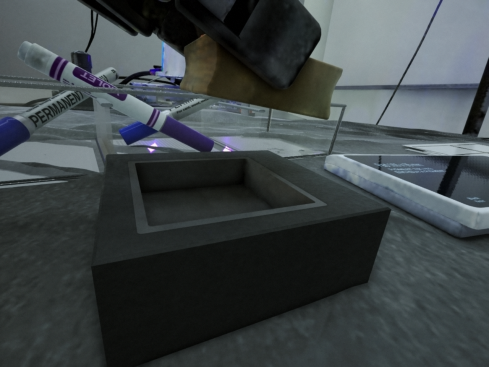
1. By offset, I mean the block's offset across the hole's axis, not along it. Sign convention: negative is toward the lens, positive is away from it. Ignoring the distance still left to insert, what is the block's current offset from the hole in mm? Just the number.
25.6

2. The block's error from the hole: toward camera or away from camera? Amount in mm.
Away from camera, 25.6 mm.

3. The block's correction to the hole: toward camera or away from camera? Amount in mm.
Toward camera, 25.6 mm.

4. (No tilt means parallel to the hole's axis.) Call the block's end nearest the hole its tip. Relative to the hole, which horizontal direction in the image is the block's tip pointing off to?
Left

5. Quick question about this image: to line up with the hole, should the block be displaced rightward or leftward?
It should be displaced leftward.

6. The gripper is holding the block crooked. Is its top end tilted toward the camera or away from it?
away

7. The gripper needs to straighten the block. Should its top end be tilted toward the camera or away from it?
toward

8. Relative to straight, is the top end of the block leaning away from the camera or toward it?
It leans 2.4 degrees away from the camera.
